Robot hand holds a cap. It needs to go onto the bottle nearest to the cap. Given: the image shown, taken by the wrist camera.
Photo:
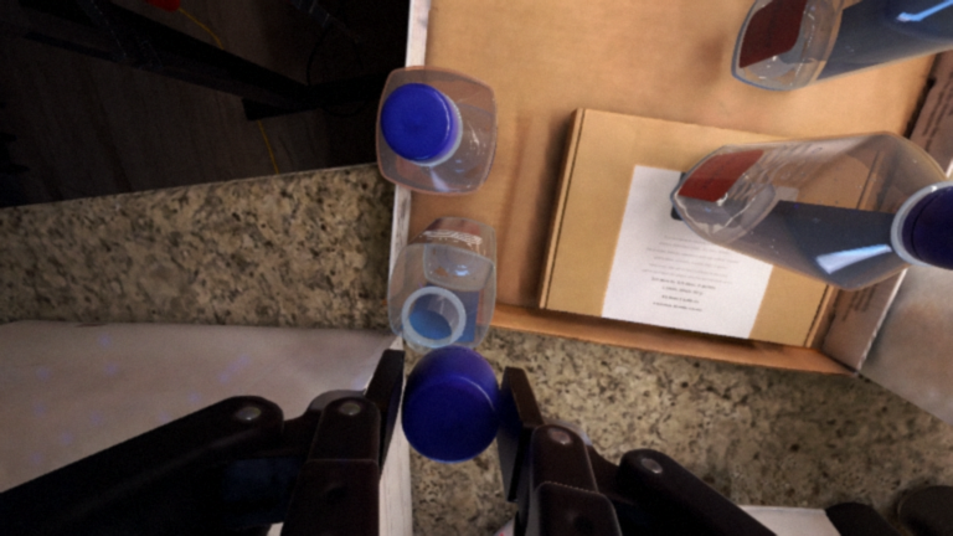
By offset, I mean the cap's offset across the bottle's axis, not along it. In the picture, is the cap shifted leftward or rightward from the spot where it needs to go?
It's shifted rightward.

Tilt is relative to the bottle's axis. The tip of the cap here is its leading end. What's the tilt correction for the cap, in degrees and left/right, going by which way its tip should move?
3° right

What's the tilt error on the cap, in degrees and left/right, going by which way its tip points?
3° left

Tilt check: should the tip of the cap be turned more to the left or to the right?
right

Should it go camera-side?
No.

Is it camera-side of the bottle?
Yes.

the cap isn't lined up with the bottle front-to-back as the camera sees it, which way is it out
forward, toward the camera

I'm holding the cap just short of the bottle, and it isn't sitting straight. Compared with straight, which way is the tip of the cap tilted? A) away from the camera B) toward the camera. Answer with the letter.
A
